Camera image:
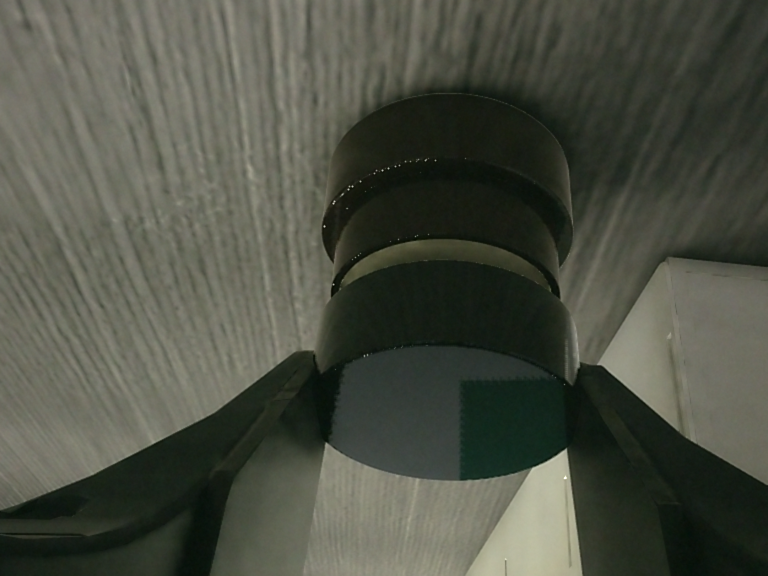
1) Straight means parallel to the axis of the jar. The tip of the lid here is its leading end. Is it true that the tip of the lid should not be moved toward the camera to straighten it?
No
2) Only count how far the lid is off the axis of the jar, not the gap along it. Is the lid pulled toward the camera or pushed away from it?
pushed
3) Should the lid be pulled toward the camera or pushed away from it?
pulled
